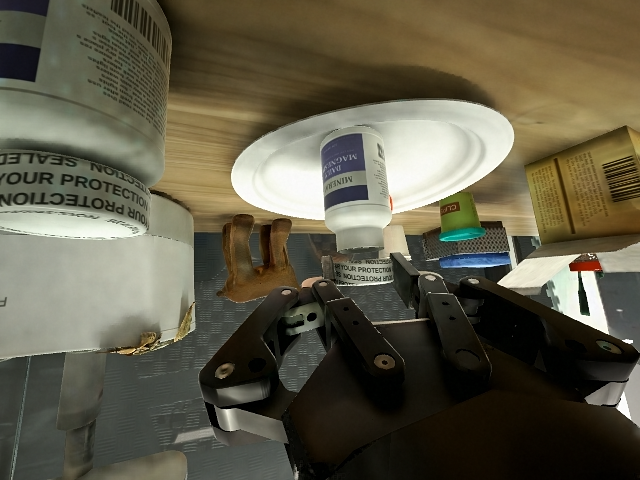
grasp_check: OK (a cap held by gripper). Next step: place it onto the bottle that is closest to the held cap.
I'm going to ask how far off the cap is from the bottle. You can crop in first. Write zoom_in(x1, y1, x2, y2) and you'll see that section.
zoom_in(290, 210, 390, 310)
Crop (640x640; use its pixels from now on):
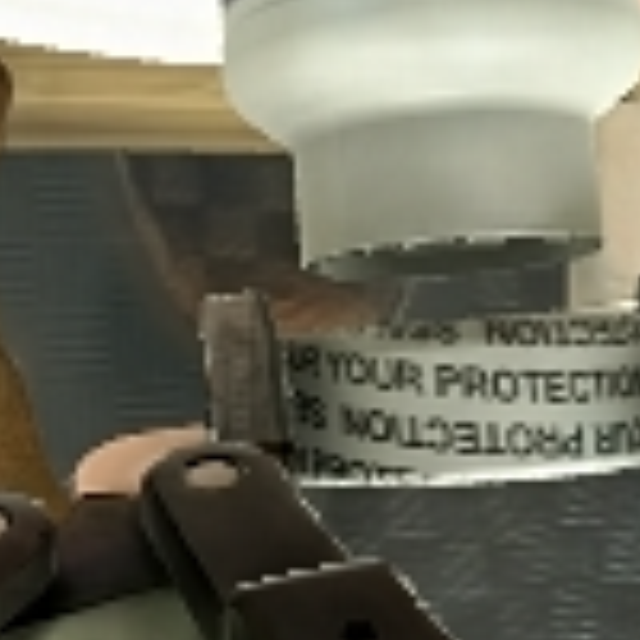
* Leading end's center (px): (457, 322)

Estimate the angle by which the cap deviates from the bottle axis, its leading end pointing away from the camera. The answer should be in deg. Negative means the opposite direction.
-4

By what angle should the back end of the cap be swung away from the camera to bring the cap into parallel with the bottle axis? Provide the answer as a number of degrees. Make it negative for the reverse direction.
-4
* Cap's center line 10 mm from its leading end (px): (466, 417)
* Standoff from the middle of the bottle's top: 6.6 mm

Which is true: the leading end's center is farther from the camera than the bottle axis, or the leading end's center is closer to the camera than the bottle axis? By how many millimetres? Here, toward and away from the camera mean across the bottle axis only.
Unclear from this view: somewhere between 12.0 mm closer and 10.0 mm farther. I'd look again from closer, or from another side.
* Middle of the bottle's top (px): (451, 260)
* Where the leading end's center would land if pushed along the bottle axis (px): (452, 259)
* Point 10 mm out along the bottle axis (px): (460, 354)
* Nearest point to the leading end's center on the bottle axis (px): (457, 322)
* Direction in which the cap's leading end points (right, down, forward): [-0.08, -0.99, 0.11]
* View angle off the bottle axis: 83°
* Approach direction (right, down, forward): [-0.06, -0.98, 0.18]
